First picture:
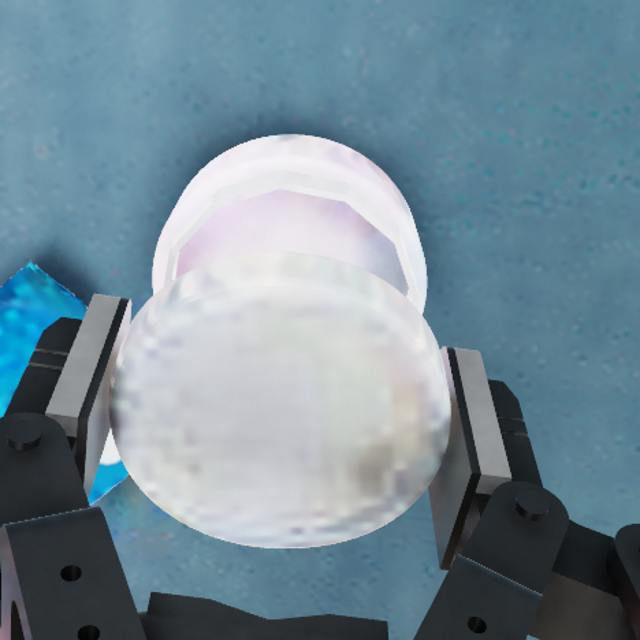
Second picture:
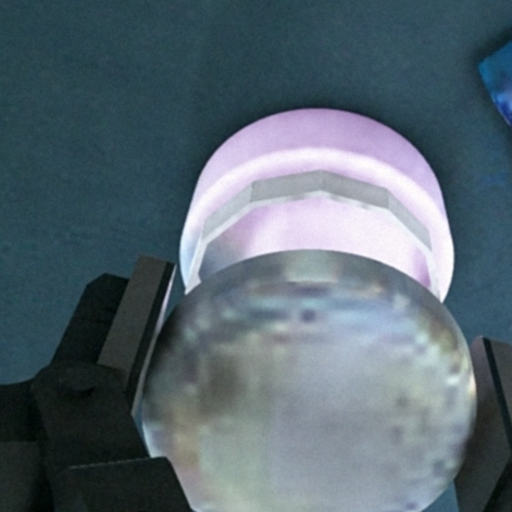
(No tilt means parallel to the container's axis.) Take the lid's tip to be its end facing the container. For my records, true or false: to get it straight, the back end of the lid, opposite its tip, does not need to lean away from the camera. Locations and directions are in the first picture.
True
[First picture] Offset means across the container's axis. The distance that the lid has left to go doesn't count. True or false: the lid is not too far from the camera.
False
